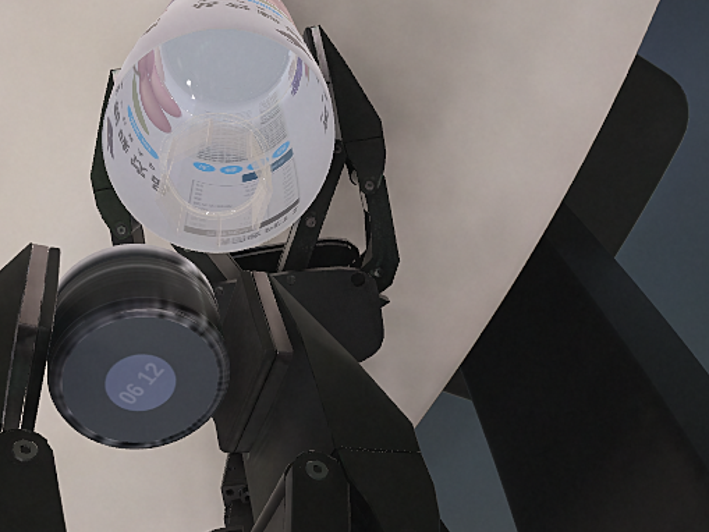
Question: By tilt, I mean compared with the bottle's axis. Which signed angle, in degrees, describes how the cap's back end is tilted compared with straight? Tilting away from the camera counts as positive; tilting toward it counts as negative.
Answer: -5°
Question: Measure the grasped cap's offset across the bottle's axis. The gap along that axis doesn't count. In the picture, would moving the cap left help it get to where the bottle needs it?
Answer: No
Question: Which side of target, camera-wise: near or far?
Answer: Far.
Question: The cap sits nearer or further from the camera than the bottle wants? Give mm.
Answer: Further, 12 mm.
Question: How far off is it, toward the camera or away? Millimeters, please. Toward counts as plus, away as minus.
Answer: -12 mm
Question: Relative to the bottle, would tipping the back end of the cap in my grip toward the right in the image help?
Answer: No
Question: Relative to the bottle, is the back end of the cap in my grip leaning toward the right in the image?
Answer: Yes
